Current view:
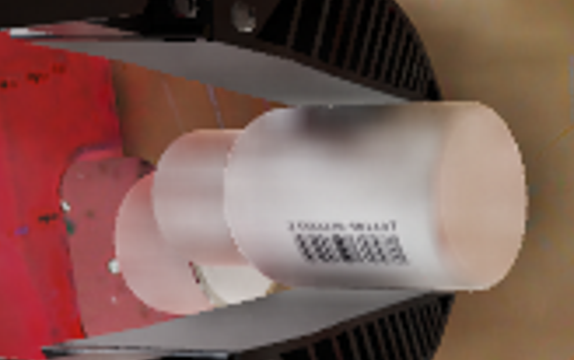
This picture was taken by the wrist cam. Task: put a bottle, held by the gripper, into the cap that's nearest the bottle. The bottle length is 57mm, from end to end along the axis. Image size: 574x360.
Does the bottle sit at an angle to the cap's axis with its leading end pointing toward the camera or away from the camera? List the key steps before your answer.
If it were straight, the bottle would be seen about 54° from end-on
It's seen about 46° from end-on
Its tail end leans 54 - 46 = 8° toward the camera, so its leading end points away from the camera
Answer: away
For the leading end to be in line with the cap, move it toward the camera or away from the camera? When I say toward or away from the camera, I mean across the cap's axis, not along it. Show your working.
Leading end at (212, 199), cap at (240, 240)
Gap along the axis ≈ 3.1 mm
Pushed straight in, it lands at (196, 199)
Its miss has a component of 42.0 px toward the camera
Scale that way ≈ 3.42 px/mm
Offset = 42.0 / 3.42 = 12.3 mm
Answer: away
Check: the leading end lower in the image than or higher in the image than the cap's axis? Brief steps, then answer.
Leading end at (212, 199), cap at (240, 240)
Gap along the axis ≈ 3.1 mm
Pushed straight in, it lands at (196, 199)
Its miss has a component of 41.9 px up in the image
Scale that way ≈ 5.03 px/mm
Offset = 41.9 / 5.03 = 8.3 mm
Answer: higher
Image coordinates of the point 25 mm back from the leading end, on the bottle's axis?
(327, 198)
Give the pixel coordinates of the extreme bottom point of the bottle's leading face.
(215, 266)
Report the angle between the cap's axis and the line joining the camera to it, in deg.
56
